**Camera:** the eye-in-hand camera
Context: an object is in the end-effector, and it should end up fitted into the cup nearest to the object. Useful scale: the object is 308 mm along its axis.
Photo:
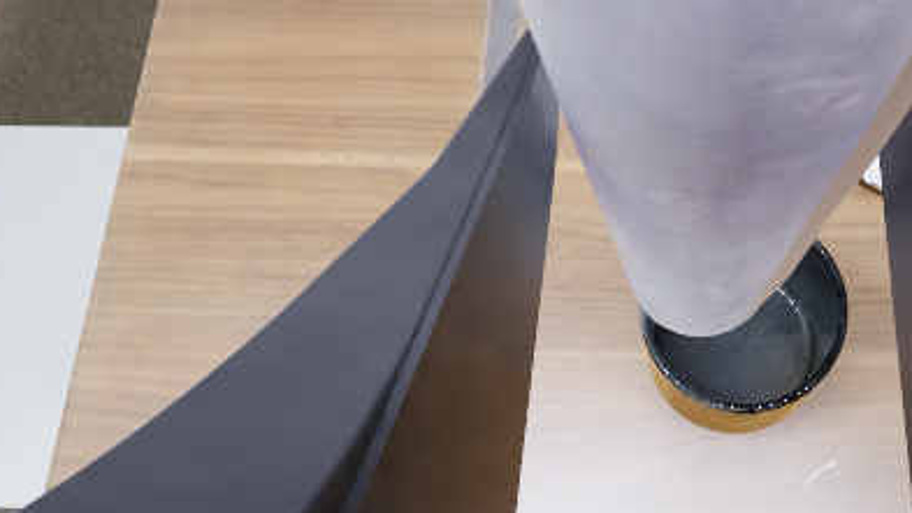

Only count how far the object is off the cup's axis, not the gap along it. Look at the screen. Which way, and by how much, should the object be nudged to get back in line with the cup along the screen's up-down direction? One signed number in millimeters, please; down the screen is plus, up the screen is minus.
-12.4 mm
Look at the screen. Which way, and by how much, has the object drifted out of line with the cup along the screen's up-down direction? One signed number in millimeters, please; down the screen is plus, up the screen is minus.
+12.4 mm
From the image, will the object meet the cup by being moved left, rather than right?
No
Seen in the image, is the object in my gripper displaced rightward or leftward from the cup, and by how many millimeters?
Leftward, 20.7 mm
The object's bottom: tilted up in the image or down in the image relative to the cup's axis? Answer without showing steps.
Up
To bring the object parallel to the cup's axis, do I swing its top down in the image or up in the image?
Up
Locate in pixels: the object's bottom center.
[700, 264]
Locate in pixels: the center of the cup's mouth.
[743, 306]
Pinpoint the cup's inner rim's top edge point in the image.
[740, 213]
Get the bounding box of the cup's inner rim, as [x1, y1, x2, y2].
[646, 214, 840, 403]
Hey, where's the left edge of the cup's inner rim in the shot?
[645, 306]
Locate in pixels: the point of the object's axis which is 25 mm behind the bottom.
[701, 251]
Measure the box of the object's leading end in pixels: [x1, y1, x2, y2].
[628, 195, 771, 336]
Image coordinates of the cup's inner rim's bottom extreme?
[746, 404]
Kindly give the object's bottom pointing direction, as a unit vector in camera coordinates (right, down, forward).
[0.03, 0.21, 0.98]
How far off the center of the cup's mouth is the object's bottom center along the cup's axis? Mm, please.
Can't tell exactly from nearly end-on: about 79 to 122 mm. A side view would help.
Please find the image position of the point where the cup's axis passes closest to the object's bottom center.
[764, 226]
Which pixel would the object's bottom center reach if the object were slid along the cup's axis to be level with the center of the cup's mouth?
[696, 334]
